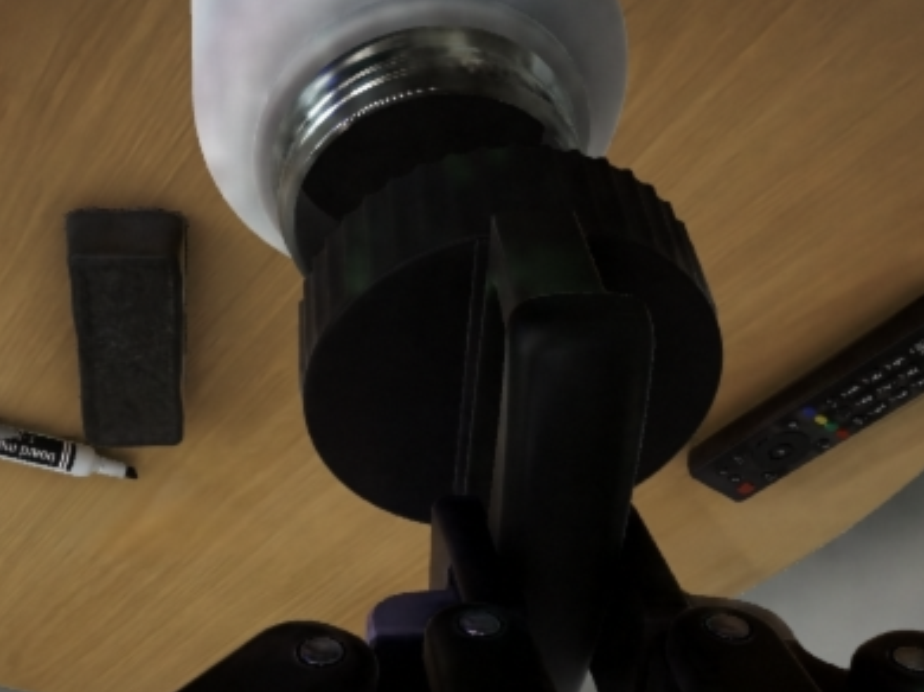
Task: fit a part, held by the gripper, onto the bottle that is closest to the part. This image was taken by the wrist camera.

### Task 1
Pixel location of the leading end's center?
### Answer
(493, 316)
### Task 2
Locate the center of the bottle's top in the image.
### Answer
(433, 218)
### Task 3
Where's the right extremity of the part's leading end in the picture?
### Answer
(696, 272)
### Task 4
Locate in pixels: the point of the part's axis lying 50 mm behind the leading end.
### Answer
(533, 539)
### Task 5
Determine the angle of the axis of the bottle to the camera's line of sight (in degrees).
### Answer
40 degrees
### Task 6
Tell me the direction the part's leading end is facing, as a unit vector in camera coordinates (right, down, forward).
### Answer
[-0.01, -0.77, 0.64]
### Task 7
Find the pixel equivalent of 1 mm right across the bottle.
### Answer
5.3
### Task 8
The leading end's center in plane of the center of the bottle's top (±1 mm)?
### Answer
no
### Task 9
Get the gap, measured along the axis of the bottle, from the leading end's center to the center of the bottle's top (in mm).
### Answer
29.0 mm
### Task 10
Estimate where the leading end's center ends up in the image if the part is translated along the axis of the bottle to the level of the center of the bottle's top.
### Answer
(468, 209)
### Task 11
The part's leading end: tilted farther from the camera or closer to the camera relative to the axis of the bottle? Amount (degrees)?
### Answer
farther, 4 degrees
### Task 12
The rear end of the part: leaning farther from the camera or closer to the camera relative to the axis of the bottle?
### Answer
closer
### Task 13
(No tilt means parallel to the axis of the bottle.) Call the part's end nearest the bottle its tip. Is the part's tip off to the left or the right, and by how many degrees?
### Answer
The right, 2°
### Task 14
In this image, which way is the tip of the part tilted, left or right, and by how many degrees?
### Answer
Right, 2 degrees
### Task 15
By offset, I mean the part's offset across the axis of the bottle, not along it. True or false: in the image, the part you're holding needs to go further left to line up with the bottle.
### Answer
True
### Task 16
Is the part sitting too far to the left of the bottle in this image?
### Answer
No
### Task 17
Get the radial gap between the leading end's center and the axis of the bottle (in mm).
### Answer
6.9 mm
